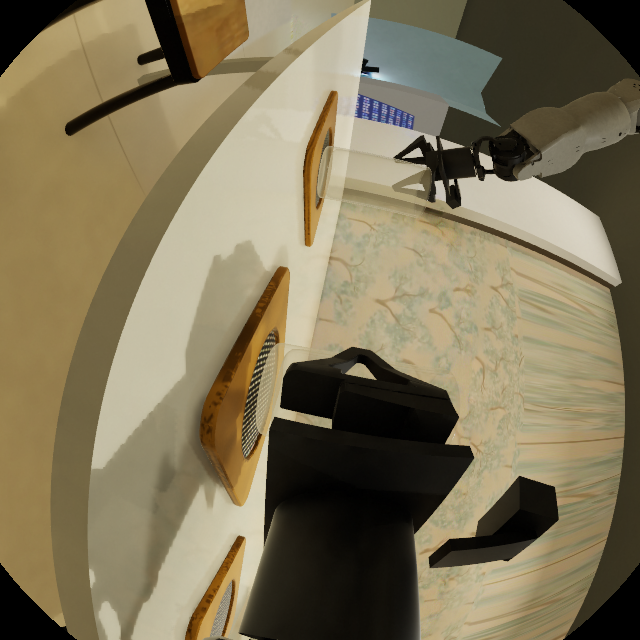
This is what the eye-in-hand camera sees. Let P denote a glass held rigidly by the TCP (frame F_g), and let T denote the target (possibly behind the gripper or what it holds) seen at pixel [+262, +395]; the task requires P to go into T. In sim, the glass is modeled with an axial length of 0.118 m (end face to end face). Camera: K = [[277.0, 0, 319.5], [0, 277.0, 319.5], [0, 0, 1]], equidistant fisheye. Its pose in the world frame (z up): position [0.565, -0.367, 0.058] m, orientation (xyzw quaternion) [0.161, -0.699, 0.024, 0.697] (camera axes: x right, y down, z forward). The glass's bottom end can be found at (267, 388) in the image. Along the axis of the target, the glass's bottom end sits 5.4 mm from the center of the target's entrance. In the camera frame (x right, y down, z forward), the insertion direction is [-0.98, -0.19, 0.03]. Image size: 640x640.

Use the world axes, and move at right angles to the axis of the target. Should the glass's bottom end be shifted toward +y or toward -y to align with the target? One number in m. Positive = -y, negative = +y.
-0.006
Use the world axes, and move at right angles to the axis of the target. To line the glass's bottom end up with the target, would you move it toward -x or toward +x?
-x
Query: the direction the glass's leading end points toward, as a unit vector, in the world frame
[-0.02, 0.02, -1.00]
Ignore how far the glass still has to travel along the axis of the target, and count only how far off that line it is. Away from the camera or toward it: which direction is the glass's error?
Toward the camera.
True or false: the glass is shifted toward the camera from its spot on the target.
True
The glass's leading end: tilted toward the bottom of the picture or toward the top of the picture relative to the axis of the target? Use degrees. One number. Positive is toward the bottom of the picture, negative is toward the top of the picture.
1
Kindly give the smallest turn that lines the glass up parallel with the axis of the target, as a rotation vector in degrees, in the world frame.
[-1, -1, 0]
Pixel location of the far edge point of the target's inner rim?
(272, 396)
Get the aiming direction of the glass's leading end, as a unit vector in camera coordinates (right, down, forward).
[-0.98, -0.17, 0.04]
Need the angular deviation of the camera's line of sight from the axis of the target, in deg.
80 degrees
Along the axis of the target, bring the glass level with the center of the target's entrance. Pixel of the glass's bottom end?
(259, 386)
